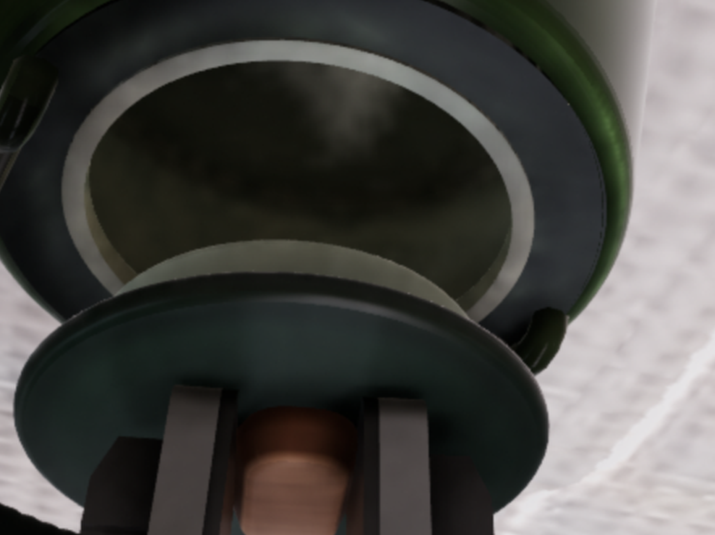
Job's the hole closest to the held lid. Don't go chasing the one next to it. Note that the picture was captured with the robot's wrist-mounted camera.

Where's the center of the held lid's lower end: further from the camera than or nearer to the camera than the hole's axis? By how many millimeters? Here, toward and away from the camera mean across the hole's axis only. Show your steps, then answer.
Leading end at (290,357), hole at (299,230)
Gap along the axis ≈ 15.1 mm
Pushed straight in, it lands at (300,265)
Its miss has a component of 34.6 px further from the camera
Scale that way ≈ 5.21 px/mm
Offset = 34.6 / 5.21 = 6.6 mm
=> 6.6 mm further

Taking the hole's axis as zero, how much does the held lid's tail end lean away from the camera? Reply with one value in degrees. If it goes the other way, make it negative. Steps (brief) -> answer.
Leading end at (290,357)
20 mm back along its center line: (281,503)
If it were straight, that would be at (275,498)
The difference has a component of 4.8 px further from the camera
At about 4.56 px/mm, that's 4.8 / 4.56 = 1.1 mm
Its tail end leans asin(1.1 / 20) = 3° that way, so its leading end points nearer to the camera
=> 3

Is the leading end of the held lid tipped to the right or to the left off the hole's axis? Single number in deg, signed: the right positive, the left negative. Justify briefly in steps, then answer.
Leading end at (290,357)
20 mm back along its center line: (281,503)
If it were straight, that would be at (275,498)
The difference has a component of 6.0 px to the right
At about 8.9 px/mm, that's 6.0 / 8.9 = 0.7 mm
Its tail end leans asin(0.7 / 20) = 2° that way, so its leading end points to the left
=> -2

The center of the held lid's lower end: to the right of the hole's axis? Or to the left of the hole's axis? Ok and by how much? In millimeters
0.7 mm right

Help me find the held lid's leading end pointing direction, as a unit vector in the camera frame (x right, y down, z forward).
[0.00, -0.80, 0.60]
